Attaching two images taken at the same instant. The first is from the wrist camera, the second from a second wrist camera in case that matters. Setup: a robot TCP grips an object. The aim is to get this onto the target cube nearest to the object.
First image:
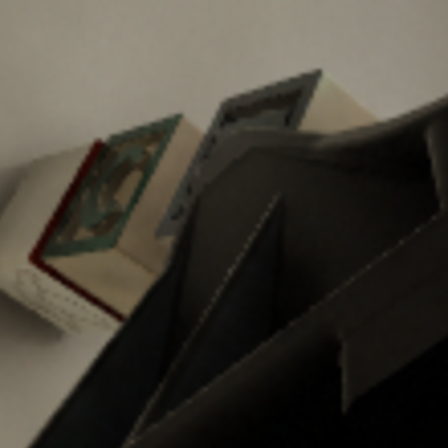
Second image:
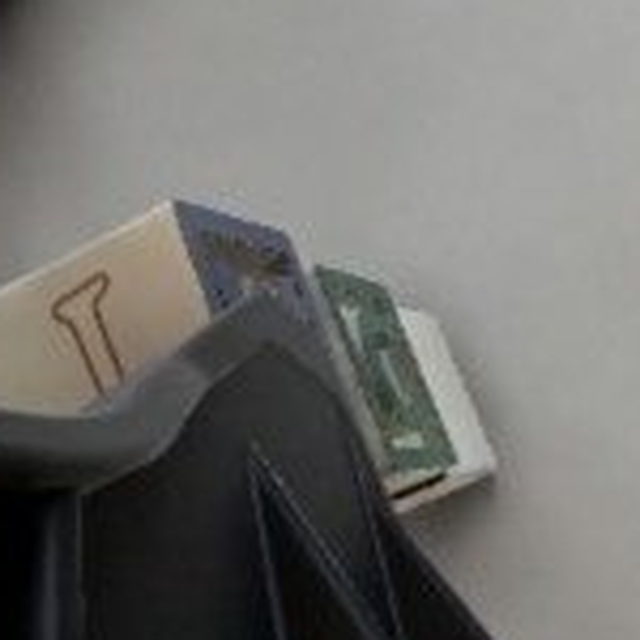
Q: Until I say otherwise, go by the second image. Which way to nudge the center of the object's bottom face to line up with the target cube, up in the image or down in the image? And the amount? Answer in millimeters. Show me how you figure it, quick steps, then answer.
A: Leading end at (225, 392), target cube at (253, 411)
Gap along the axis ≈ 10.4 mm
Pushed straight on, it lands at (259, 394)
Its miss has a component of 17.2 px up in the image
Scale that way ≈ 7.57 px/mm
Offset = 17.2 / 7.57 = 2.3 mm
=> 2.3 mm down
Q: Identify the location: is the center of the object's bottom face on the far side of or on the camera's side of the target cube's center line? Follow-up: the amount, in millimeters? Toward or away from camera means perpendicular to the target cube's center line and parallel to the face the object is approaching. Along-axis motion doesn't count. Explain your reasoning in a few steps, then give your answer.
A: The second image: leading end at (225, 392), target cube at (253, 411)
The first image: leading end at (249, 211), target cube at (207, 219)
Let g be the gap along the axis, d the offset away from the second image's camera, and s the offset downward in the second image
s ≈ -2.3 mm
In the second image it looks 3.6 mm out along the axis: 0.41 g + 0.91 d + 0.01 s = 3.6
In the first image it looks 7.9 mm out along the axis: 0.56 g - 0.37 d - 0.74 s = 7.9
Solving: g = 10.6 mm, d = -0.8 mm
=> 0.8 mm to the camera's side
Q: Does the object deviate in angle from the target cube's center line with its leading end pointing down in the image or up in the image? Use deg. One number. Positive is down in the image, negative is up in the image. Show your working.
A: Leading end at (225, 392)
30 mm back along its center line: (90, 386)
If it were straight, that would be at (98, 383)
The difference has a component of 3.4 px down in the image
At about 9.55 px/mm, that's 3.4 / 9.55 = 0.4 mm
Its rear end leans asin(0.4 / 30) = 1° that way, so its leading end points up in the image
=> -1
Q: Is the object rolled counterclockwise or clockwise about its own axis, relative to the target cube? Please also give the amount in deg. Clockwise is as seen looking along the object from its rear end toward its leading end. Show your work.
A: Across its leading end, its midline runs from (187, 283) to (264, 504)
Matched to the target cube, that would run from (186, 284) to (265, 503)
So it's rolled about 1° clockwise
=> 1 degree clockwise
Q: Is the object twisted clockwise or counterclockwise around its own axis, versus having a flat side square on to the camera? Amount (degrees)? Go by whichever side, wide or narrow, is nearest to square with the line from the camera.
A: 24 degrees counterclockwise
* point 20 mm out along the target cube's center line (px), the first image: (271, 209)
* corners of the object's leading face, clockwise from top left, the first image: (222, 99), (333, 188), (278, 329), (151, 238)
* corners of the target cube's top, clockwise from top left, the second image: (123, 353), (313, 260), (398, 472), (192, 555)
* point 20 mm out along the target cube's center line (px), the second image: (182, 409)
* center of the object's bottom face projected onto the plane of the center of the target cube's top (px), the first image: (217, 216)
